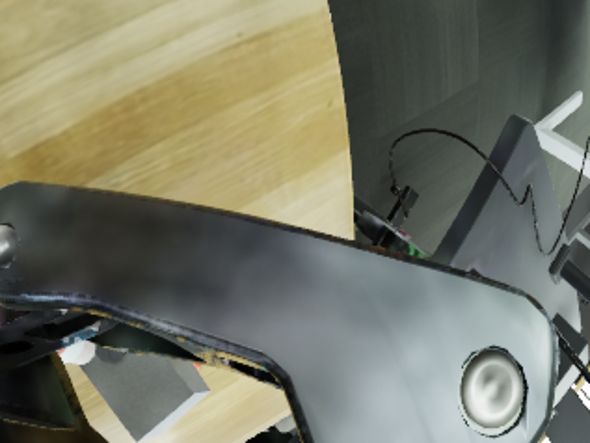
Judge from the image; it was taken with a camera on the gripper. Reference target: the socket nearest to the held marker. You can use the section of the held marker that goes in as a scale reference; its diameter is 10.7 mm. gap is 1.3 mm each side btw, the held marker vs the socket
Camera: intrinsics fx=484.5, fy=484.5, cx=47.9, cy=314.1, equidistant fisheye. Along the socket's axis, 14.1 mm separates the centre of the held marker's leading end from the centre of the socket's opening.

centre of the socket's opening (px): [111, 346]
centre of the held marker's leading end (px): [92, 354]
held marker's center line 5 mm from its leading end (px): [85, 351]
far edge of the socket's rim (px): [95, 344]
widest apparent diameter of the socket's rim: 35 px
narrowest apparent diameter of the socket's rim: 32 px
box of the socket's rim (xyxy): [95, 329, 127, 364]
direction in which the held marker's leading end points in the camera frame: [0.57, 0.29, 0.77]
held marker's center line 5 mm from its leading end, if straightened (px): [86, 353]
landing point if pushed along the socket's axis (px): [109, 356]

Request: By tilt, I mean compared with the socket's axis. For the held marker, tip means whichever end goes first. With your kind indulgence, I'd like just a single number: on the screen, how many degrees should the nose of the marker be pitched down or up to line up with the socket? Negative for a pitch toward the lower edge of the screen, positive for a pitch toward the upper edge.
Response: +9°

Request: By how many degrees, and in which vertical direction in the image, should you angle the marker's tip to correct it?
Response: 9° up

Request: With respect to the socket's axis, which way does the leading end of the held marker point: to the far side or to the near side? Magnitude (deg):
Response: 5 deg to the near side

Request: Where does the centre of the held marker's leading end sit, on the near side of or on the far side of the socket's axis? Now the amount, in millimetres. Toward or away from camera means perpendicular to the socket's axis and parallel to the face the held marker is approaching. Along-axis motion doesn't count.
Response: 0.3 mm to the far side

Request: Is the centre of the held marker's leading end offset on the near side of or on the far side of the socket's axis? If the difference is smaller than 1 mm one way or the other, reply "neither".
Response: neither

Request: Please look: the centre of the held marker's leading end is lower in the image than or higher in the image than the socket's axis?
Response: lower

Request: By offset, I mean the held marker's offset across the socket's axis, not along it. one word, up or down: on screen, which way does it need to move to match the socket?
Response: up
